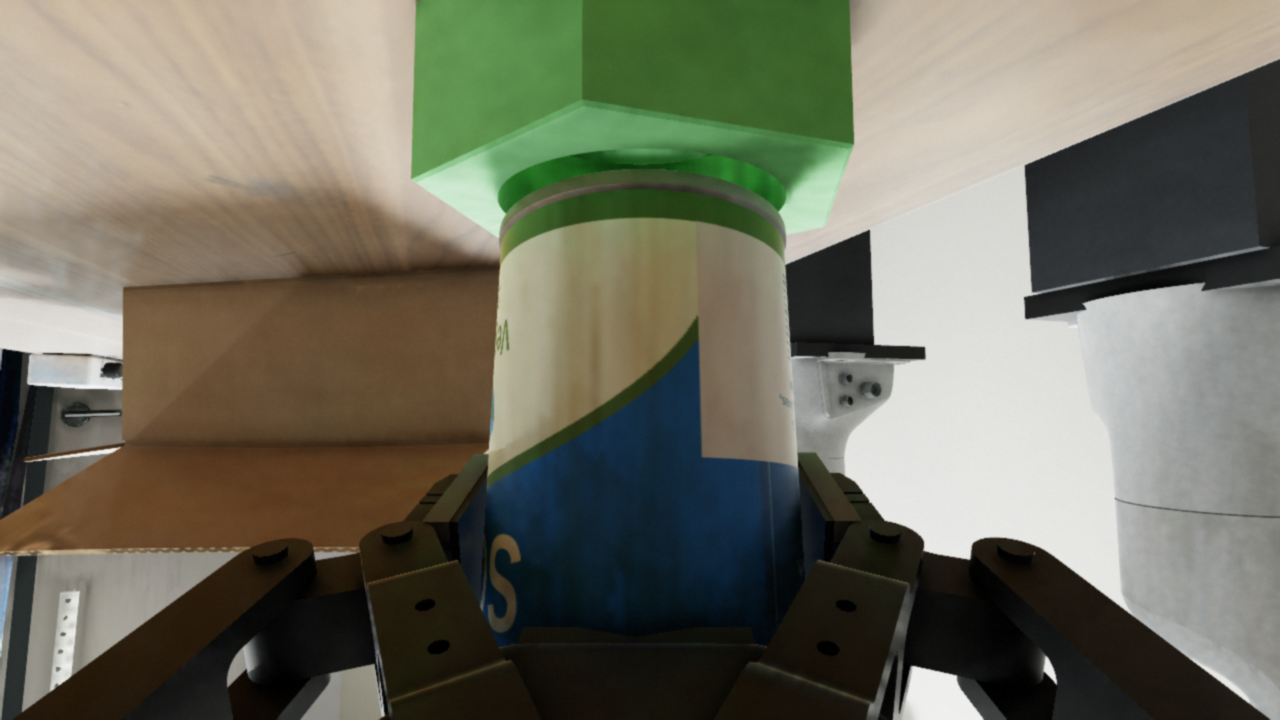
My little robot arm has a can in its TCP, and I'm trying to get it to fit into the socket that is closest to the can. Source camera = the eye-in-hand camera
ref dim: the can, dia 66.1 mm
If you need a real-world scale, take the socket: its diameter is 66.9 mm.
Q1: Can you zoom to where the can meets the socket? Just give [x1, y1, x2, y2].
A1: [210, 0, 910, 700]
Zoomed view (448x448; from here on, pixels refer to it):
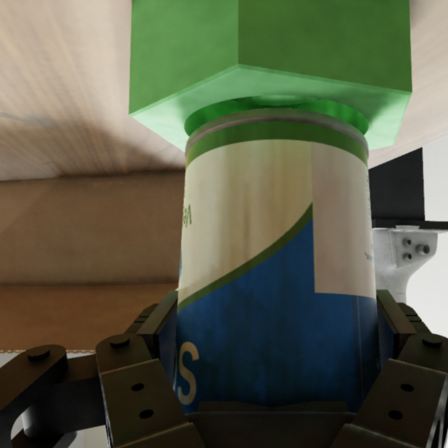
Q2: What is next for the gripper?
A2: Tilt the can's tail end 10° farther from the camera, pivoting on its leading end. Then push it straight in.
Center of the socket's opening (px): [276, 132]
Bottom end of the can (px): [276, 156]
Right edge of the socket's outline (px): [366, 132]
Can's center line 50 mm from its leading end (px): [277, 292]
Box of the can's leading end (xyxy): [185, 107, 368, 188]
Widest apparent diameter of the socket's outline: 184 px
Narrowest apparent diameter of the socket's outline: 61 px
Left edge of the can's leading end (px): [187, 156]
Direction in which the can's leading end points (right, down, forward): [0.00, -0.97, 0.25]
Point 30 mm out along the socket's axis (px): [276, 213]
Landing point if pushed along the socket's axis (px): [276, 132]
